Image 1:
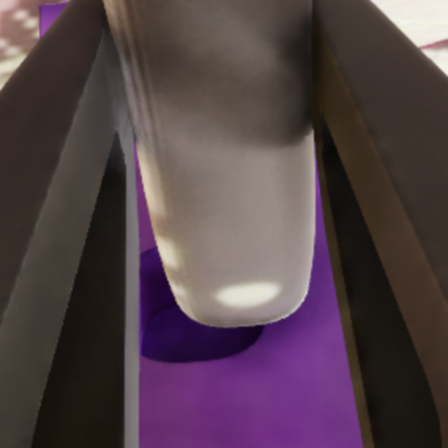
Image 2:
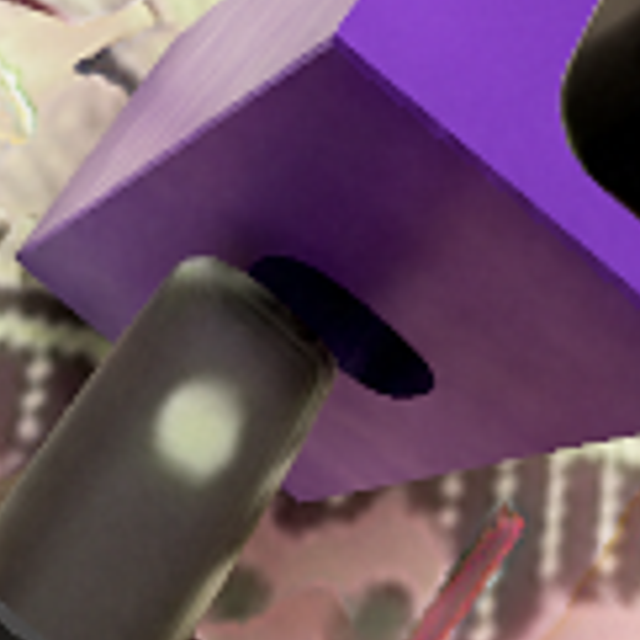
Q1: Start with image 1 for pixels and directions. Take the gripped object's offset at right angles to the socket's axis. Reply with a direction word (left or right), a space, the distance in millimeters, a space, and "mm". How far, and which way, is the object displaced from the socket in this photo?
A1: right 7.0 mm
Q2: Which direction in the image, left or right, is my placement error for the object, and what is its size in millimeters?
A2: Right, 7.0 mm
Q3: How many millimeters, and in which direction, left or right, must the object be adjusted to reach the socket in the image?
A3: 7.0 mm, left
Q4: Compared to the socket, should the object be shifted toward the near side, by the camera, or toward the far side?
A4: Toward the near side, 1.1 mm.
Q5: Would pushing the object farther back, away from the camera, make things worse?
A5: Yes
